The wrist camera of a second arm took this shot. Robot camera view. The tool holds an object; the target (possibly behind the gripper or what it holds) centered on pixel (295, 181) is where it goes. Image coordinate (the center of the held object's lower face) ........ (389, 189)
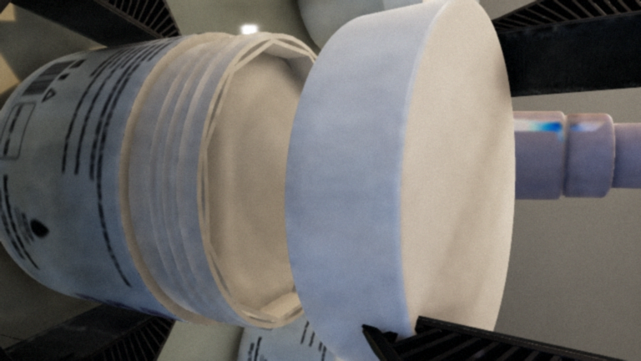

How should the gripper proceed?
Swing the object's back end 8° away from the camera, pivoting on its leading end. Move the object 1.5 mm up in the image and 1.4 mm towards the camera. Then push it straight on.
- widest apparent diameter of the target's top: 292 px
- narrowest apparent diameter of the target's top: 152 px
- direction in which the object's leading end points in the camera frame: [-0.82, -0.03, 0.57]
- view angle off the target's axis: 60°
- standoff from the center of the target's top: 32.3 mm
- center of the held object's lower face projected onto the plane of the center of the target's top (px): (297, 185)
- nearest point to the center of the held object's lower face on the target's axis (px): (388, 184)
